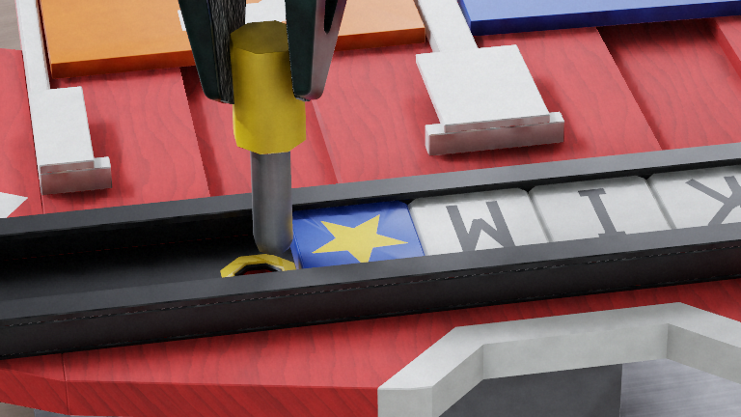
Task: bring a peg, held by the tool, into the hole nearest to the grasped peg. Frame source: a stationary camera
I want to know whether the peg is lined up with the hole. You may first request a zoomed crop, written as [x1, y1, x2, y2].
[160, 110, 360, 310]
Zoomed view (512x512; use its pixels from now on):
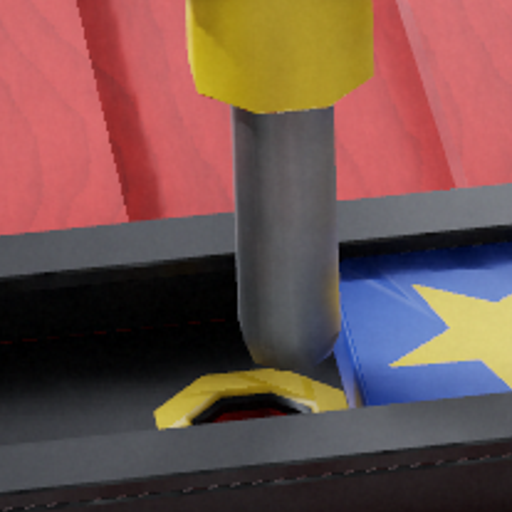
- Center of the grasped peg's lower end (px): (290, 352)
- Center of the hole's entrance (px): (254, 423)
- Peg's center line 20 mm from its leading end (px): (284, 165)
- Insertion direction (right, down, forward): [0.01, 0.85, 0.53]
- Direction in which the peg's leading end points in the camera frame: [0.01, 0.86, 0.51]
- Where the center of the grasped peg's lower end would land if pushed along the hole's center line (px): (293, 439)
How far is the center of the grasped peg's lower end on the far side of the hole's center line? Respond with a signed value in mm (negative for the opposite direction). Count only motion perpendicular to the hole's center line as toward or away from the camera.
-3.0
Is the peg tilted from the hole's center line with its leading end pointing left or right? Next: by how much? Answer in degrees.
0.2° left
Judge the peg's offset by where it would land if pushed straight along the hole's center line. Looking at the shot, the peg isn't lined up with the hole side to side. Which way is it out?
Right
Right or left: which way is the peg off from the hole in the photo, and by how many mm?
Right, 3.6 mm
